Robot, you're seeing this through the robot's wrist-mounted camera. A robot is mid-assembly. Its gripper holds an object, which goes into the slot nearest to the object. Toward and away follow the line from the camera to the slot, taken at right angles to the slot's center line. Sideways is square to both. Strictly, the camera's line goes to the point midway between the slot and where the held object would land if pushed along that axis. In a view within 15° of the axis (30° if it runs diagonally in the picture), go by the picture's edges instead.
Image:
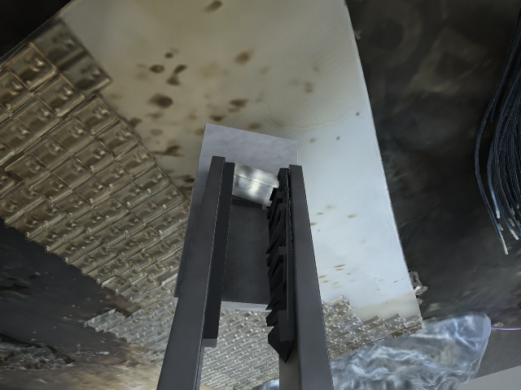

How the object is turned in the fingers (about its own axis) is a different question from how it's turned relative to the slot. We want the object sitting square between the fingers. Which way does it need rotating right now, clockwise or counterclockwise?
It needs rotating counterclockwise, by 14.9°.

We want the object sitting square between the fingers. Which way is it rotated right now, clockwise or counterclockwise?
Right now it's rotated clockwise, by 14.9°.

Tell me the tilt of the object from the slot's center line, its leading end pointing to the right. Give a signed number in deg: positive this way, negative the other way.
7.2

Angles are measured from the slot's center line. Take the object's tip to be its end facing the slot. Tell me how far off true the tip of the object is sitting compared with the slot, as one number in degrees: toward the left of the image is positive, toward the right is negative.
-7.2°

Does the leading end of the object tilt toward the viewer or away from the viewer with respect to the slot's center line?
toward

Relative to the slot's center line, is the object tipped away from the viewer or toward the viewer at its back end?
away

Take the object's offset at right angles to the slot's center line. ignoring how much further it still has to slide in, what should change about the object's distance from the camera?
make it farther

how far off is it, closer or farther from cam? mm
closer, 1.4 mm

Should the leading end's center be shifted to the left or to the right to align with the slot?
left

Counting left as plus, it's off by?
-1.8 mm

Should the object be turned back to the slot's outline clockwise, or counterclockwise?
counterclockwise

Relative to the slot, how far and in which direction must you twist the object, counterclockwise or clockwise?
Twist it 15.0° counterclockwise.
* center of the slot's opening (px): (244, 198)
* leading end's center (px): (251, 196)
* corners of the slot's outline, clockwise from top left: (221, 187), (267, 194), (266, 209), (219, 203)
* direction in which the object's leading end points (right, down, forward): [-0.14, 0.54, 0.83]
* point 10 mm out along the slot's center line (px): (249, 185)
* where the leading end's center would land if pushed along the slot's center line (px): (247, 203)
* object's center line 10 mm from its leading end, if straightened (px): (257, 181)
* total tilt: 8.0°
